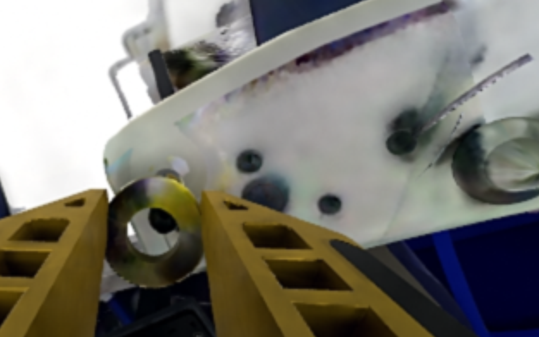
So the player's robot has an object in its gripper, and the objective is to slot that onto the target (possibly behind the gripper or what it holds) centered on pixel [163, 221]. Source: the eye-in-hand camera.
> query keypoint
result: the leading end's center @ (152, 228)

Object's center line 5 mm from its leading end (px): (151, 234)
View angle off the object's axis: 21.6°
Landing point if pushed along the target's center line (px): (153, 220)
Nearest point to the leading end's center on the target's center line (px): (162, 229)

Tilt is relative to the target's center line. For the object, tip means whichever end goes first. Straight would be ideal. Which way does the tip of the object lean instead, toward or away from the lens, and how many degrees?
Away from the lens, 11.8°

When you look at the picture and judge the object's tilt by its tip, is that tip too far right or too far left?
The tip is too far left.
